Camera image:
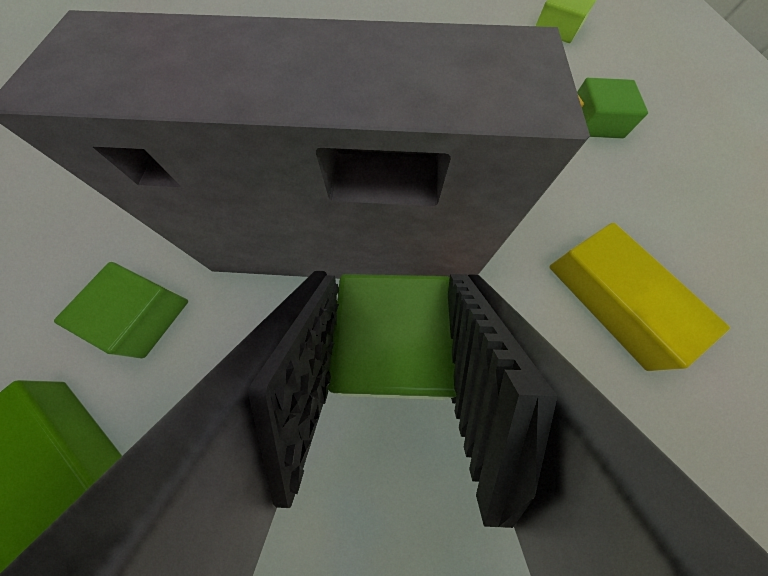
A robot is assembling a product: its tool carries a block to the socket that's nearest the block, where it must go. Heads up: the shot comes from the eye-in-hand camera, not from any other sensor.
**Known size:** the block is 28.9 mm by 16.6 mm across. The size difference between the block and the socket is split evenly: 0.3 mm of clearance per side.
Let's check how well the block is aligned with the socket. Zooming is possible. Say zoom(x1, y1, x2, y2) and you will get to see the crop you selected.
zoom(180, 90, 570, 480)
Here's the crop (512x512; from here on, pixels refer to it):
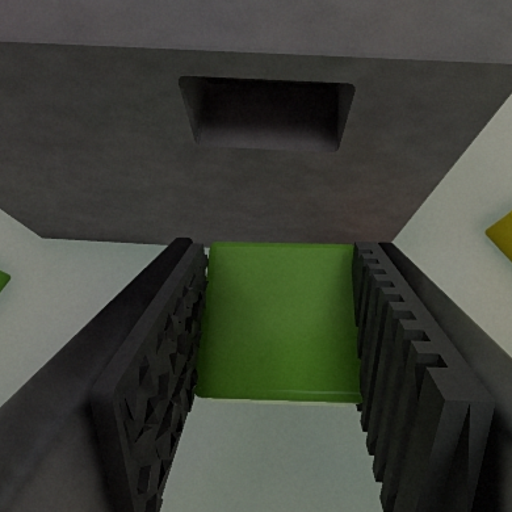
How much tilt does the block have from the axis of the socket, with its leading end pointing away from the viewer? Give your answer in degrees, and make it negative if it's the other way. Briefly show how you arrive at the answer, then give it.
Leading end at (282, 258)
20 mm back along its center line: (280, 353)
If it were straight, that would be at (277, 353)
The difference has a component of 0.8 px toward the viewer
At about 0.62 px/mm, that's 0.8 / 0.62 = 1.3 mm
Its rear end leans asin(1.3 / 20) = 4° that way, so its leading end points away from the viewer
Final answer: 4
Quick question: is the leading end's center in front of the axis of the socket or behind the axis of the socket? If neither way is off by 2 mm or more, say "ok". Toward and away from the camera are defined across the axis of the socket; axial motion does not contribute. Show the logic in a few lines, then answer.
Leading end at (282, 258), socket at (266, 118)
Gap along the axis ≈ 20.0 mm
Pushed straight in, it lands at (286, 179)
Its miss has a component of 58.9 px away from the viewer
Scale that way ≈ 3.07 px/mm
Offset = 58.9 / 3.07 = 19.2 mm
Final answer: Behind
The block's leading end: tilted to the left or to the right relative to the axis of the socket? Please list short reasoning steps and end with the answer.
Leading end at (282, 258)
20 mm back along its center line: (280, 353)
If it were straight, that would be at (277, 353)
The difference has a component of 2.9 px to the right
At about 5.17 px/mm, that's 2.9 / 5.17 = 0.6 mm
Its rear end leans asin(0.6 / 20) = 2° that way, so its leading end points to the left
Final answer: Left
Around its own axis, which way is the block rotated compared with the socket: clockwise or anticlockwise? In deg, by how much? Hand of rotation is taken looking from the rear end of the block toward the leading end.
Anticlockwise, 1°
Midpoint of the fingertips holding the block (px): (281, 297)
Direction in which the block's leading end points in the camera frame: [0.03, -0.91, 0.42]
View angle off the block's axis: 65°
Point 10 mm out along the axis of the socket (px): (262, 163)
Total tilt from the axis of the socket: 4°
